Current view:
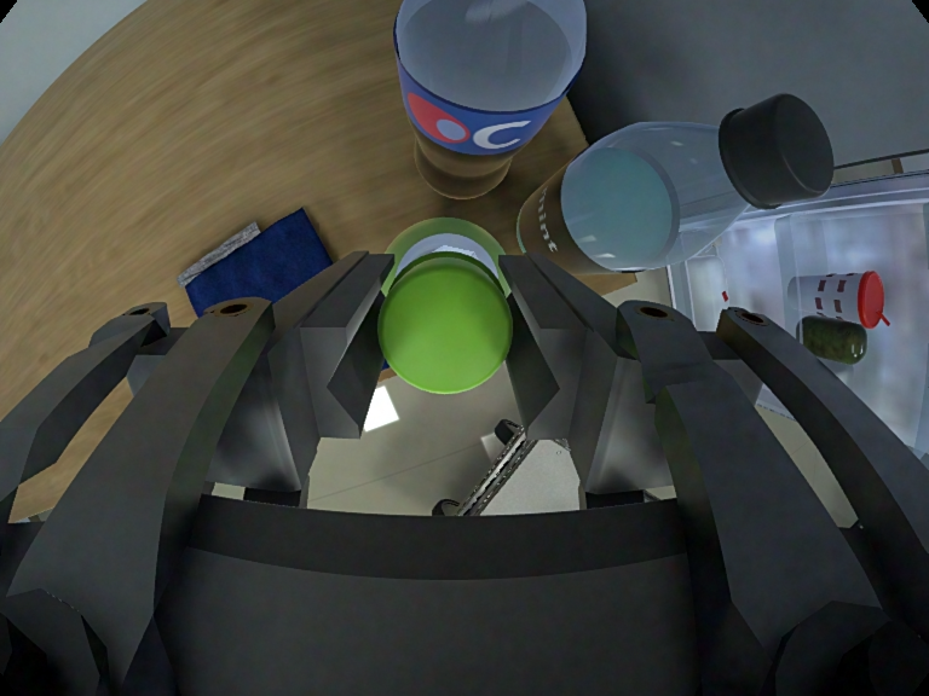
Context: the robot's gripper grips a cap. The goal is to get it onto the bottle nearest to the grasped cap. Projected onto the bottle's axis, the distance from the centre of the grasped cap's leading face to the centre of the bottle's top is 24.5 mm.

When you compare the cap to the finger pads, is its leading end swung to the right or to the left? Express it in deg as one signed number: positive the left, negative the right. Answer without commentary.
0

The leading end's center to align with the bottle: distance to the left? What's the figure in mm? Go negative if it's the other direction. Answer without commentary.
-2.2

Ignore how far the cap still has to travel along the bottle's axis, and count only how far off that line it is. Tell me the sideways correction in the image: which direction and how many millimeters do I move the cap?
Right, 2.2 mm

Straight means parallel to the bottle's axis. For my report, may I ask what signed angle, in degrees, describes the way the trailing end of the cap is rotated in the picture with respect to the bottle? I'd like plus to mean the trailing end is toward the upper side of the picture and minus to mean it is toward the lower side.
-8°

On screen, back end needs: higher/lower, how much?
Higher, 8°

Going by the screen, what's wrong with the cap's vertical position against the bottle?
It's low

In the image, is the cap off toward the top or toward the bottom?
Bottom
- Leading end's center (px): (446, 311)
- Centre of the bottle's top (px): (450, 285)
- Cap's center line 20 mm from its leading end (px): (445, 330)
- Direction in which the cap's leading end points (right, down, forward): [-0.03, -0.29, 0.96]
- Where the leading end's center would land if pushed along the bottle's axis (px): (444, 306)
